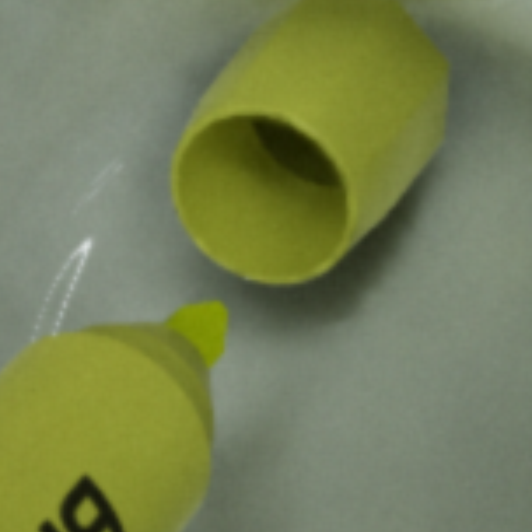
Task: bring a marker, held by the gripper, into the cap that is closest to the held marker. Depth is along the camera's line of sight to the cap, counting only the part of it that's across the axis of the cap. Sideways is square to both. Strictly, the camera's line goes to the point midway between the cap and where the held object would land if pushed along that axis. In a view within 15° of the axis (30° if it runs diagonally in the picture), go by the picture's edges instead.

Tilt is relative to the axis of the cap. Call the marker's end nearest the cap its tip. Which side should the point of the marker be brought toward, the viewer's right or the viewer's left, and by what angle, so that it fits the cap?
The viewer's left, 3°
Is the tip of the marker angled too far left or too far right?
Too far right
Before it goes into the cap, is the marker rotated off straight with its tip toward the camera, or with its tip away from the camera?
It's rotated with its tip toward the camera.
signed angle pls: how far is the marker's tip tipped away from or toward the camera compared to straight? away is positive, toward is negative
-2°
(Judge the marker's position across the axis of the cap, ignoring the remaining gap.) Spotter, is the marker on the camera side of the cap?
Yes
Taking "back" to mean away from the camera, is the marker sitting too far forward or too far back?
too far forward
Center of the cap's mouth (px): (261, 196)
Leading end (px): (207, 318)
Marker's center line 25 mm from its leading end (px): (43, 506)
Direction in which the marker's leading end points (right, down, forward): [0.40, -0.39, 0.83]
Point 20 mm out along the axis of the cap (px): (168, 316)
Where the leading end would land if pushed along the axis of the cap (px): (303, 190)
